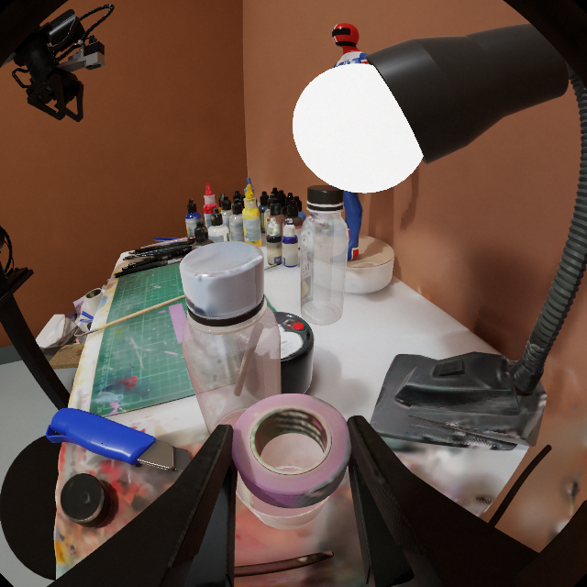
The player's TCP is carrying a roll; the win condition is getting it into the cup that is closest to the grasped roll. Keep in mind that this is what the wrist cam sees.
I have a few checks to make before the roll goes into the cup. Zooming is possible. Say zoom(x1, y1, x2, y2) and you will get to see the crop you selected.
zoom(160, 337, 410, 587)
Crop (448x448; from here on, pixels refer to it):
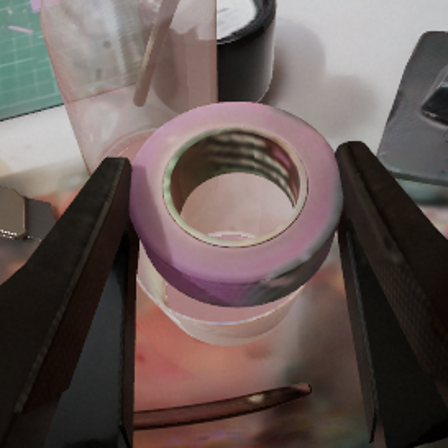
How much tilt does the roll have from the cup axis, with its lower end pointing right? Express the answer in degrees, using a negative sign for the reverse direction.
0
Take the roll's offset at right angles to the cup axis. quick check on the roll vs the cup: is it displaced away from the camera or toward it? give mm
toward the camera, 10.0 mm
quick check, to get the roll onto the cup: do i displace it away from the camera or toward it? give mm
away from the camera, 10.0 mm
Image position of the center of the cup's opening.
(222, 235)
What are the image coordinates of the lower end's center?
(237, 219)
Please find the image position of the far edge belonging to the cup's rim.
(216, 159)
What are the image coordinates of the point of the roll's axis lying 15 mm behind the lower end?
(235, 187)
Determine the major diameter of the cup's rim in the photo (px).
188 px
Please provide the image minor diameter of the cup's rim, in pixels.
161 px
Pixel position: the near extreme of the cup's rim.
(229, 322)
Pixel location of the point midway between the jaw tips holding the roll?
(234, 169)
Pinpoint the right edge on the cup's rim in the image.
(316, 225)
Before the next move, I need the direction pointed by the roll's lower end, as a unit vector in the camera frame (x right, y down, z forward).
[0.02, 0.86, 0.50]
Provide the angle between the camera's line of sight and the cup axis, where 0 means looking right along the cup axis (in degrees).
23°
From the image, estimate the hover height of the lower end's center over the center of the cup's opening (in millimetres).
32.4 mm
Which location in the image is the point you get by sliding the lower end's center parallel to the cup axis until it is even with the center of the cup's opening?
(239, 265)
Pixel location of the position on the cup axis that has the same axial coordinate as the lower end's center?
(215, 183)
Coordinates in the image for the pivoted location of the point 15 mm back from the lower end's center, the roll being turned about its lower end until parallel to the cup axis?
(235, 188)
